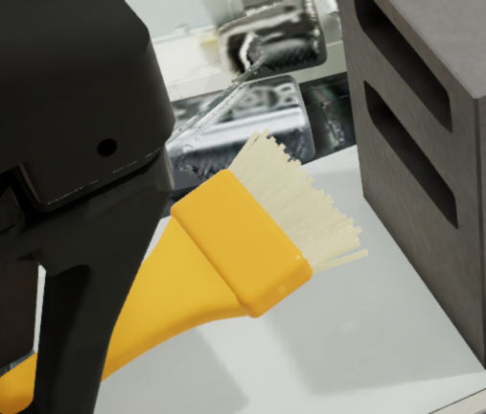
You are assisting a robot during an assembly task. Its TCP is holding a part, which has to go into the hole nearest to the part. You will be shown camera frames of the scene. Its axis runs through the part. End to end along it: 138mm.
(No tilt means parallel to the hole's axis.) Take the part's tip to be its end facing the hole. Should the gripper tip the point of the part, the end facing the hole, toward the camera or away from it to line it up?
Away from it

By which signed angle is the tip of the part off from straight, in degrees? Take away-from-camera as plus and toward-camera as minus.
-5°

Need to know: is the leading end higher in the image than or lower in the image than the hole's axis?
higher

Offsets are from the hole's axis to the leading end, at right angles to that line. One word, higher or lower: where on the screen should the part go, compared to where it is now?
lower

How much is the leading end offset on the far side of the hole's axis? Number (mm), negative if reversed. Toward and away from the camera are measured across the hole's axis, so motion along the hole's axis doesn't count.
-2.7

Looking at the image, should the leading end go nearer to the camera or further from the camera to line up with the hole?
further

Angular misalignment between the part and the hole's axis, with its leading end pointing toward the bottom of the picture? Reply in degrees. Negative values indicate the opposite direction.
-14

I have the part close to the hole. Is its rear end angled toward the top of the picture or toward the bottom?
Bottom

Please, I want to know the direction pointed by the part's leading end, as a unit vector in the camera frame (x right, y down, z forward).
[0.79, -0.59, 0.15]

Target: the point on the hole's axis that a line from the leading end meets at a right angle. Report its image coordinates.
(317,189)

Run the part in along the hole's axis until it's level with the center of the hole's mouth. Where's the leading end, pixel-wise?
(411,146)

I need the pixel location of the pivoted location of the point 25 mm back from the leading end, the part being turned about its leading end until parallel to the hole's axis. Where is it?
(197,231)
